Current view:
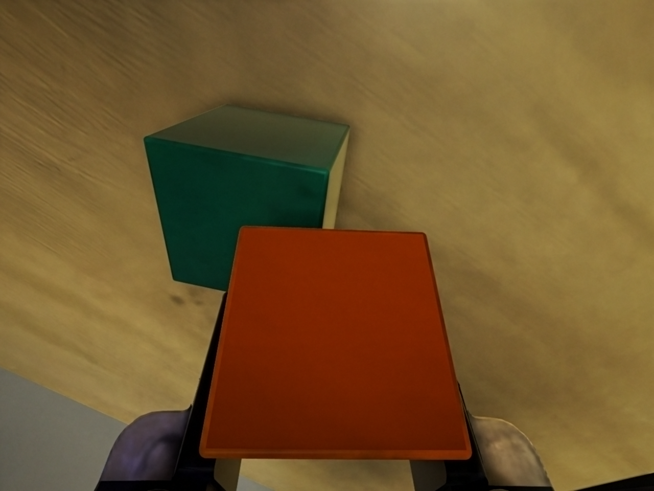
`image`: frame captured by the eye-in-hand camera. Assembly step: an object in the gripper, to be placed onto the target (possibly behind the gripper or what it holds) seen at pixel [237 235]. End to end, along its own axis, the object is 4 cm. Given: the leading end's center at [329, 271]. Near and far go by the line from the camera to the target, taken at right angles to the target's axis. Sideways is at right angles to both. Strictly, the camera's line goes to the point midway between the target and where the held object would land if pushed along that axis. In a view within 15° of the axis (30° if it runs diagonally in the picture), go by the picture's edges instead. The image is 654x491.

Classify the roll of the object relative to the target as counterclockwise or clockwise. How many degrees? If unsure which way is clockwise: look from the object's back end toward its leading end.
2° counterclockwise

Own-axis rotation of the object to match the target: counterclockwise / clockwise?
clockwise

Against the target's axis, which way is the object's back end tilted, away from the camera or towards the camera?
away

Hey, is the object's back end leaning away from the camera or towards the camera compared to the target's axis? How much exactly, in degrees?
18° away

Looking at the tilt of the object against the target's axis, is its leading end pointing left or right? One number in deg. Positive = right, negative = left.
-18

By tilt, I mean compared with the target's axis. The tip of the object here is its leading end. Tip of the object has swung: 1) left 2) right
1

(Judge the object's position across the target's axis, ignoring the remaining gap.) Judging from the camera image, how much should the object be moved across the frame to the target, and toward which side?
27.1 mm toward the left

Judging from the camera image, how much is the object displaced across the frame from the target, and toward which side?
27.1 mm toward the right

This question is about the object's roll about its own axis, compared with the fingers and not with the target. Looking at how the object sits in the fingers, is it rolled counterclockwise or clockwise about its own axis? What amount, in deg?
0°

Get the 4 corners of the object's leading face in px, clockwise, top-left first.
[238, 223], [427, 230], [387, 303], [262, 299]

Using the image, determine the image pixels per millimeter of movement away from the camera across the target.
2.6

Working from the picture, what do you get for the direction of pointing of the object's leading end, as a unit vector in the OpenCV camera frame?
[0.01, -0.84, 0.55]

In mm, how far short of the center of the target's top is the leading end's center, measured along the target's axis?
10.9 mm

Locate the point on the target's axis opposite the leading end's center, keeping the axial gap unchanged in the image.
[220, 256]

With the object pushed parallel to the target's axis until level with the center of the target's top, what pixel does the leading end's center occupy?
[334, 248]

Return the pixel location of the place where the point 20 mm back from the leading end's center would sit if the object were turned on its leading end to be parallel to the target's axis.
[313, 331]
